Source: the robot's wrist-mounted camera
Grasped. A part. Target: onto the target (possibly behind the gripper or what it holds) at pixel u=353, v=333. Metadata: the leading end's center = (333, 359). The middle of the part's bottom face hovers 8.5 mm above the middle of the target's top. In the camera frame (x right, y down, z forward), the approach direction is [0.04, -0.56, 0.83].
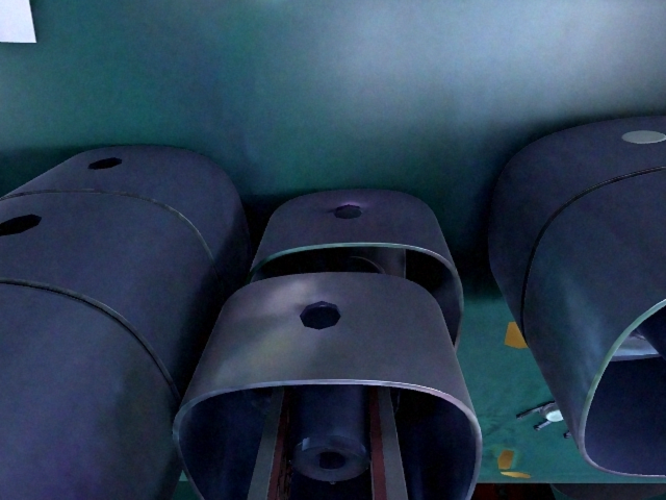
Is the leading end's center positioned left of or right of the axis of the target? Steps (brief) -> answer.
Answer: Leading end at (333, 359), target at (353, 333)
Gap along the axis ≈ 8.5 mm
Pushed straight on, it lands at (334, 342)
Its miss has a component of 18.3 px left
Scale that way ≈ 2.58 px/mm
Offset = 18.3 / 2.58 = 7.1 mm
So: Left

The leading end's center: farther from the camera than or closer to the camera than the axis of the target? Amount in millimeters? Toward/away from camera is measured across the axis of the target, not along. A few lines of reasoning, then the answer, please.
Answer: Leading end at (333, 359), target at (353, 333)
Gap along the axis ≈ 8.5 mm
Pushed straight on, it lands at (334, 342)
Its miss has a component of 9.6 px farther from the camera
Scale that way ≈ 1.8 px/mm
Offset = 9.6 / 1.8 = 5.3 mm
So: 5.3 mm farther

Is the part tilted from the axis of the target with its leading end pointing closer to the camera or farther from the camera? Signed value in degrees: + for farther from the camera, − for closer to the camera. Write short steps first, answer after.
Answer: If it were straight, the part would be seen about 50° from end-on
It's seen about 48° from end-on
Its back end leans 50 - 48 = 2° closer to the camera, so its leading end points farther from the camera
So: 2
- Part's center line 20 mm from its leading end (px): (331, 406)
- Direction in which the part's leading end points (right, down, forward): [0.03, -0.53, 0.84]
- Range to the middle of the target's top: 14.9 cm
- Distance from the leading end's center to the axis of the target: 8.9 mm
